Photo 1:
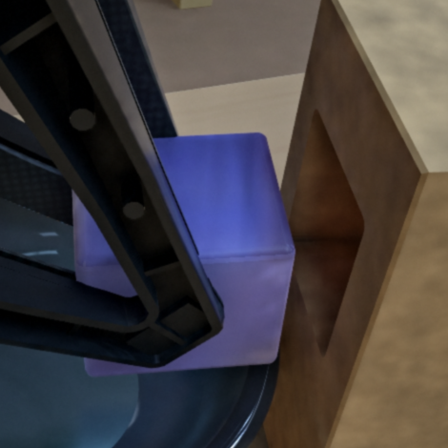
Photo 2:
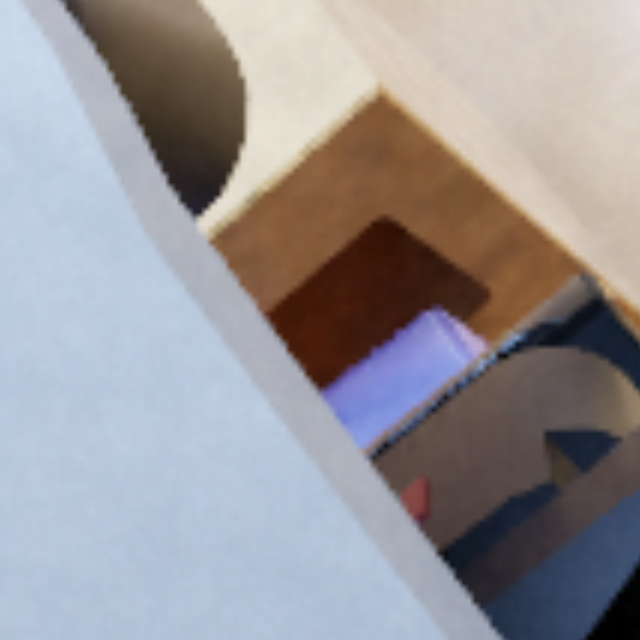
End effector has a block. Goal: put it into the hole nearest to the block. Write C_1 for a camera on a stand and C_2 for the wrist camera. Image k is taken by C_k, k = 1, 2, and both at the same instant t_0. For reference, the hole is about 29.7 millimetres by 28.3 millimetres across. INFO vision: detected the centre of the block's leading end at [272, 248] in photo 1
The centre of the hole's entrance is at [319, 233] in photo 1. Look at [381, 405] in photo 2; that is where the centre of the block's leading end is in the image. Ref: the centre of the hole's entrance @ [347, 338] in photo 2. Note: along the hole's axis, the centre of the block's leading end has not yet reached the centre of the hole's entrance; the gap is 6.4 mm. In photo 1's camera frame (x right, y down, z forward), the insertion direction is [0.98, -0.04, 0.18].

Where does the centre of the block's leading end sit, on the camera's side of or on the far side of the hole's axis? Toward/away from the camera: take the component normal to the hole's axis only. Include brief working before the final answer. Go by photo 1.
Photo 1: leading end at [272, 248], hole at [319, 233]
Photo 2: leading end at [381, 405], hole at [347, 338]
Let g be the gap along the axis, d the offset away from photo 1's camera, and s the offset downward in photo 1
s ≈ 2.2 mm
In photo 1 it looks 7.7 mm out along the axis: 0.95 g + 0.31 d = 7.7
In photo 2 it looks -1.0 mm across the axis (right is positive): -0.53 d + 0.85 s = -1.0
Solving: g = 6.3 mm, d = 5.4 mm
Final answer: Far side
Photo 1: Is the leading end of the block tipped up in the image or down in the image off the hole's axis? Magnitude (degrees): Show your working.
Leading end at [272, 248]
30 mm back along its center line: [87, 260]
If it were straight, that would be at [88, 255]
The difference has a component of 5.0 px down in the image
At about 6.3 px/mm, that's 5.0 / 6.3 = 0.8 mm
Its back end leans asin(0.8 / 30) = 2° that way, so its leading end points up in the image
Final answer: Up, 2 degrees
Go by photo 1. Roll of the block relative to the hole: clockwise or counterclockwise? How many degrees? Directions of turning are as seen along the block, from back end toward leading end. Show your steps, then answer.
Across its leading end, its midline runs from [258, 191] to [287, 313]
Matched to the hole, that would run from [258, 194] to [287, 309]
So it's rolled about 3° clockwise
Final answer: Clockwise, 3 degrees
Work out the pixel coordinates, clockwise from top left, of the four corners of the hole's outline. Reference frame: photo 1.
[315, 104], [366, 224], [323, 361], [284, 240]
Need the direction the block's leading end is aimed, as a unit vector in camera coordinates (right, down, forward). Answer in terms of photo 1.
[0.99, -0.06, 0.11]
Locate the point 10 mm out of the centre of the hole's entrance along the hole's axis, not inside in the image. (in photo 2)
[392, 406]
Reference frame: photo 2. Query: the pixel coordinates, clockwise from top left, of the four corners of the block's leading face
[230, 451], [434, 299], [516, 363], [335, 496]
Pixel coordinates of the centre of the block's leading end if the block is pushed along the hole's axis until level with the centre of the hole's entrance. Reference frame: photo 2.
[353, 363]
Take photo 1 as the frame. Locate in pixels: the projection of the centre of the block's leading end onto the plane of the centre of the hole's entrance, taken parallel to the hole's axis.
[309, 247]
